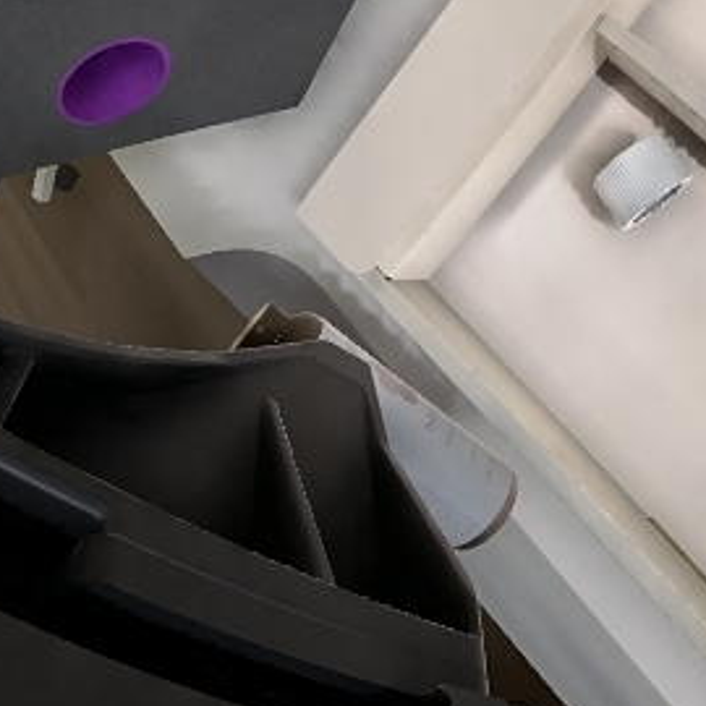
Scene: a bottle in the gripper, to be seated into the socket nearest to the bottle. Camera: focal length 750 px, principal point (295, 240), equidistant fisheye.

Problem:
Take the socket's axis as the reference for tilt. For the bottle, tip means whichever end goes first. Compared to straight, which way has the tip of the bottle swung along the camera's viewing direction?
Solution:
Toward the camera

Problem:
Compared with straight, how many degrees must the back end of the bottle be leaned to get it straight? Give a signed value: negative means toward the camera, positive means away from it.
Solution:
-22°

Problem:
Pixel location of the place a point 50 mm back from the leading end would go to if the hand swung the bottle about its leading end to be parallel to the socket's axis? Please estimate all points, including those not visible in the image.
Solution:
(367, 541)

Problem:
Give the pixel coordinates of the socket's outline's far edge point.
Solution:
(128, 110)

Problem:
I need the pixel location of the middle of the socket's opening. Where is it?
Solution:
(114, 83)

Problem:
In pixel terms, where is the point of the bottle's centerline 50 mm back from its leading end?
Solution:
(423, 465)

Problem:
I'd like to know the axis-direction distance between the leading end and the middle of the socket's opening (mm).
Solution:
71.5 mm

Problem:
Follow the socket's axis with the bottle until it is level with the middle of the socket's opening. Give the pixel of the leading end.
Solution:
(114, 82)

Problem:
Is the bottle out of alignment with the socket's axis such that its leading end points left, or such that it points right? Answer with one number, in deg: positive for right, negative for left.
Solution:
-23

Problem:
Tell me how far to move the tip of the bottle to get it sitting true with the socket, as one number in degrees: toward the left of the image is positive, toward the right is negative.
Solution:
-23°

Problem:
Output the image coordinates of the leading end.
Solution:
(247, 331)
